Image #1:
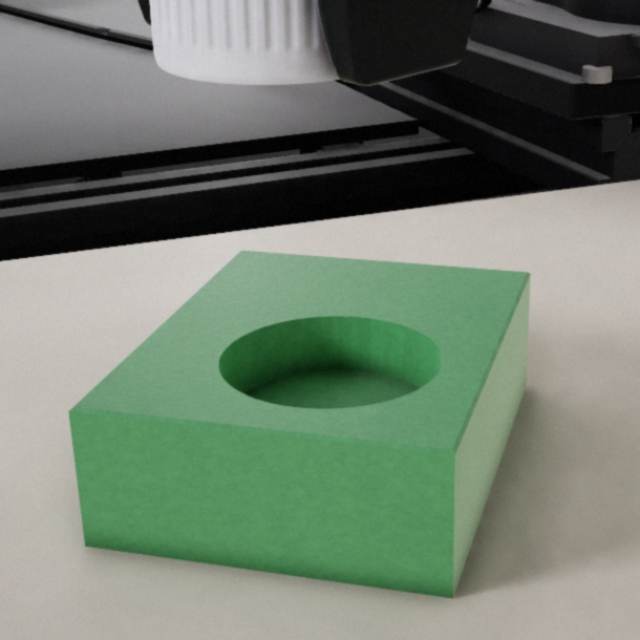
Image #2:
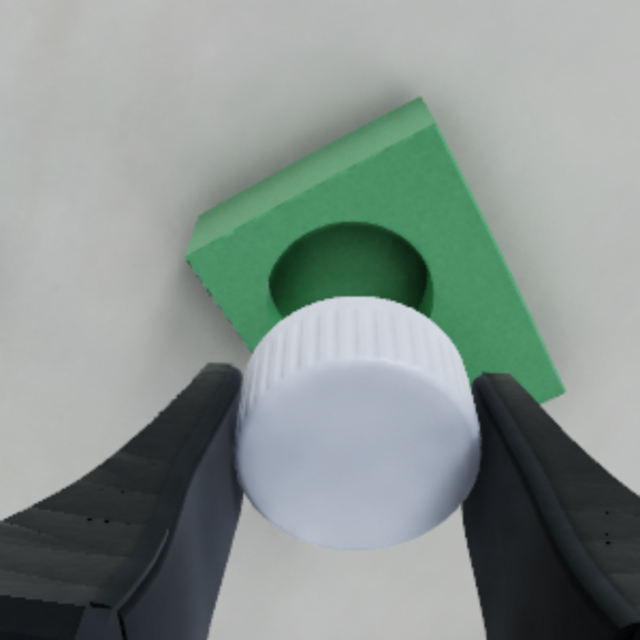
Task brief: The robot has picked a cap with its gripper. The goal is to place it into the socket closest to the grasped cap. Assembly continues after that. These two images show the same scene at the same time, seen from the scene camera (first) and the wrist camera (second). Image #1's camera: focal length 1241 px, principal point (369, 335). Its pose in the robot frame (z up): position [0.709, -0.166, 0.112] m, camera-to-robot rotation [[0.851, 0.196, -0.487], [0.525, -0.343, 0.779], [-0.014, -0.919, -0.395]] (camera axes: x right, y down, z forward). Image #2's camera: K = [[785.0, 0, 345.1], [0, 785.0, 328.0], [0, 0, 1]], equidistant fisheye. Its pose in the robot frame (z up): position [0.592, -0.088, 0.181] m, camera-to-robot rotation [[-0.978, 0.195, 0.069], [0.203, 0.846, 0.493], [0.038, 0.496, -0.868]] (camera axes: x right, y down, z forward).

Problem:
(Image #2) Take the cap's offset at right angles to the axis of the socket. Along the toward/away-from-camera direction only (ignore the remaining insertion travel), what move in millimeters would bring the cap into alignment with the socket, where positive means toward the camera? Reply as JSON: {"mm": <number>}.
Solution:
{"mm": -10.4}
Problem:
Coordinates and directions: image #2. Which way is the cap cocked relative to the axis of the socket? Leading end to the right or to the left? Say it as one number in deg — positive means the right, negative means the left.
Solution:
1.1
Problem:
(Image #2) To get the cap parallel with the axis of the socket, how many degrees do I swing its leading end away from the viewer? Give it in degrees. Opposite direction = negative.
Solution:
-1.2
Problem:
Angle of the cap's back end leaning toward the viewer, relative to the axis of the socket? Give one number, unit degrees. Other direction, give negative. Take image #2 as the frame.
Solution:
1.2
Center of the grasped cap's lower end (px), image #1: (278, 56)
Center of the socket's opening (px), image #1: (330, 358)
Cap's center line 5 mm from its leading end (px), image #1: (277, 21)
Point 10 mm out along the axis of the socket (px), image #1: (329, 303)
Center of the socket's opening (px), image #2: (350, 299)
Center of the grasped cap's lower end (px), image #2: (355, 395)
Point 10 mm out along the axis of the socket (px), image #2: (352, 321)
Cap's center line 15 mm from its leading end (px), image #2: (357, 452)
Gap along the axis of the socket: 52.4 mm
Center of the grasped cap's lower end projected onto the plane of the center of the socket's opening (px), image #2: (343, 257)
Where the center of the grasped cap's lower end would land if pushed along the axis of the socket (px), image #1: (292, 380)
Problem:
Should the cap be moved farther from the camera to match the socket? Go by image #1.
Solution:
Yes
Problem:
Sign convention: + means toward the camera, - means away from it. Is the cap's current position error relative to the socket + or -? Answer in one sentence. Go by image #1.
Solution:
The error is +.
